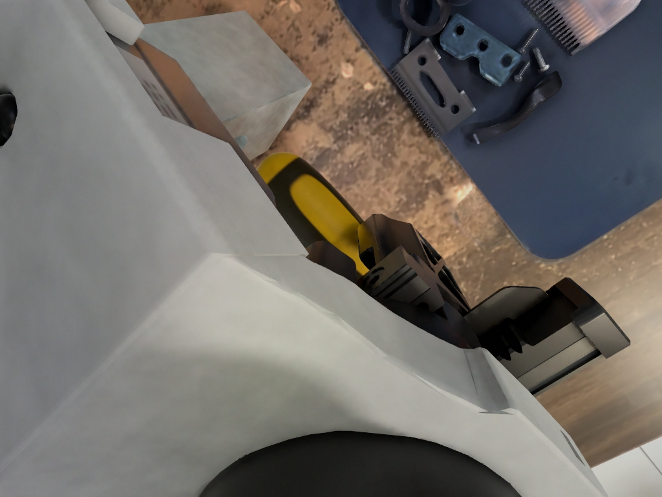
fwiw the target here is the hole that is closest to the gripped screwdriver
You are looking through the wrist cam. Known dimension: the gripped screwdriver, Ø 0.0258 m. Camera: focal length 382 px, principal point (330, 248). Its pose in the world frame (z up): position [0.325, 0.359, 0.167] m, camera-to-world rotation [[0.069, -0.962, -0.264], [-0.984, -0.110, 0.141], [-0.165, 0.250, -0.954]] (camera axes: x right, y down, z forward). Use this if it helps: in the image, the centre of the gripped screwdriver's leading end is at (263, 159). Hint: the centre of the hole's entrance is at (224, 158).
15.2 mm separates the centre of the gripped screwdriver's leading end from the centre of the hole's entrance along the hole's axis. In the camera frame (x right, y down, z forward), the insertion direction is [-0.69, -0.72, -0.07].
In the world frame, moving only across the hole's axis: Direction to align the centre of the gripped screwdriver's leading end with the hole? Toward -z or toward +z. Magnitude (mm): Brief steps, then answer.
Move to the right ≈ -11.1 mm, along [0.71, -0.63, -0.30]
Move further from the camera ≈ 14.9 mm, along [-0.22, 0.20, -0.96]
z: -11.1 × -0.3 + 14.9 × -0.96 = -11.0 mm
So: 11.0 mm -z
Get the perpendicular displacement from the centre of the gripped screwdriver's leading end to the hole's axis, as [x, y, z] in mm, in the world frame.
[-11.2, 10.0, -11.0]
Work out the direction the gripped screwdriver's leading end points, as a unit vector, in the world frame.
[0.67, 0.74, 0.01]
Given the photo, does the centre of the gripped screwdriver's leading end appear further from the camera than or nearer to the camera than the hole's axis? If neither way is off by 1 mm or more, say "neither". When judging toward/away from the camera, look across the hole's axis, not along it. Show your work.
Leading end at (263, 159), hole at (224, 158)
Gap along the axis ≈ 15.2 mm
Pushed straight in, it lands at (236, 131)
Its miss has a component of 11.2 px nearer to the camera
Scale that way ≈ 0.75 px/mm
Offset = 11.2 / 0.75 = 14.9 mm
So: Nearer
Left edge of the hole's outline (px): (201, 179)
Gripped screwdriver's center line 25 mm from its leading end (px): (307, 206)
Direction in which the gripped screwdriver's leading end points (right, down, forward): [-0.68, -0.73, -0.08]
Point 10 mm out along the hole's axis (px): (240, 175)
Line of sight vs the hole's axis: 74°
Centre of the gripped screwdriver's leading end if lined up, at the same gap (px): (249, 184)
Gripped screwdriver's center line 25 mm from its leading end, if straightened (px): (307, 206)
